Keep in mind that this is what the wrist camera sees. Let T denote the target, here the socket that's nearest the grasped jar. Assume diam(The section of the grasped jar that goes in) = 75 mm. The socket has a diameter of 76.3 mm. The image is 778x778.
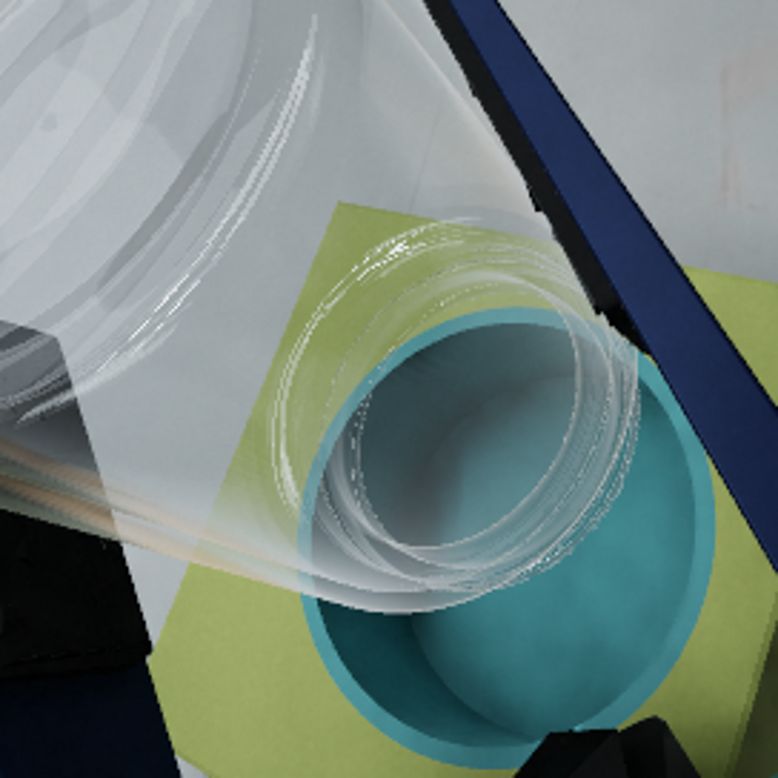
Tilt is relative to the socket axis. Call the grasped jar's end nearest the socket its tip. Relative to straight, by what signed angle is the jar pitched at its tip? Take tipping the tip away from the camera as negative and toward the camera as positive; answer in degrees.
+4°

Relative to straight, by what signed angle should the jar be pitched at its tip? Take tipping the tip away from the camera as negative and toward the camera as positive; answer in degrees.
-4°

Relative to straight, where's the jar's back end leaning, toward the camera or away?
It's leaning away from the camera.

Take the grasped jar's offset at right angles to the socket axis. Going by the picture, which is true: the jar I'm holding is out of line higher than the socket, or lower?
higher

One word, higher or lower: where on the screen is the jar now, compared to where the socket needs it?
higher

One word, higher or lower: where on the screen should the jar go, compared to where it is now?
lower

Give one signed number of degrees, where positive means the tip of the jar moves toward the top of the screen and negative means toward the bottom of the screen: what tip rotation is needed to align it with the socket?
3

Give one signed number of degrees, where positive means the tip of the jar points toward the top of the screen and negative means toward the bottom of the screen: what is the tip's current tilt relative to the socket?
-3

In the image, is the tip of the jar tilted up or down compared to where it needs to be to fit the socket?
down

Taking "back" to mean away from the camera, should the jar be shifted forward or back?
forward
